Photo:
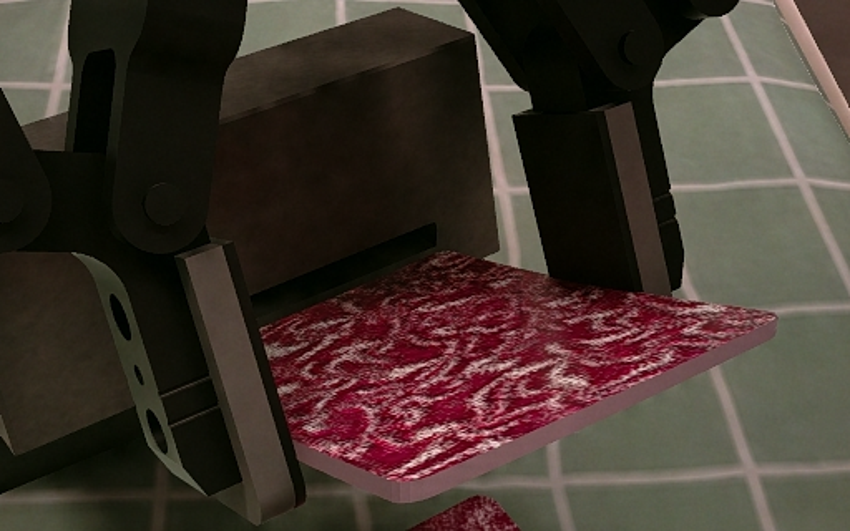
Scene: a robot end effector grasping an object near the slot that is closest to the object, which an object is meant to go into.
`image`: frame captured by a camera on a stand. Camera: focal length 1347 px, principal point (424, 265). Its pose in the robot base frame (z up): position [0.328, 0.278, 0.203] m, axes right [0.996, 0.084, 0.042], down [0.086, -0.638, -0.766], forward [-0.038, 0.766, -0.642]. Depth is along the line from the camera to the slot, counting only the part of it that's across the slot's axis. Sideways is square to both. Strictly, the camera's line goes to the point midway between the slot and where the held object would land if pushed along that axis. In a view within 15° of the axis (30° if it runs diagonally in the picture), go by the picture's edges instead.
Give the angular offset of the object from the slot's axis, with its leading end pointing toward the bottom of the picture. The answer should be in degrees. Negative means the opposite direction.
9

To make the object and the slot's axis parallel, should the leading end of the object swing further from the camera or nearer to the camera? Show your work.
Leading end at (306, 314)
50 mm back along its center line: (451, 357)
If it were straight, that would be at (467, 437)
The difference has a component of 52.2 px nearer to the camera
At about 5.05 px/mm, that's 52.2 / 5.05 = 10.3 mm
Its tail end leans asin(10.3 / 50) = 12° that way, so its leading end points further from the camera
Answer: Nearer

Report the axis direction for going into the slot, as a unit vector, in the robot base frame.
[-0.59, 0.76, -0.27]

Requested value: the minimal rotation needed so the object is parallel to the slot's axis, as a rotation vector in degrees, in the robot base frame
[12, 9, 0]

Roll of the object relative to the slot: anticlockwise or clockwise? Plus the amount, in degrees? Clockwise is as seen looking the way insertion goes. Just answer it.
0 deg

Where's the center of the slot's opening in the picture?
(295, 290)

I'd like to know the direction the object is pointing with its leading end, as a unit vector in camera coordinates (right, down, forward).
[-0.49, -0.09, 0.87]

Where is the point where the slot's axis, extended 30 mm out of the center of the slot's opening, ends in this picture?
(382, 356)

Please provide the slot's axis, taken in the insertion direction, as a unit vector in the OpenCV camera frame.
[-0.54, -0.33, 0.78]

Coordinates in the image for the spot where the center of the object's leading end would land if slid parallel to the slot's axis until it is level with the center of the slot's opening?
(297, 306)
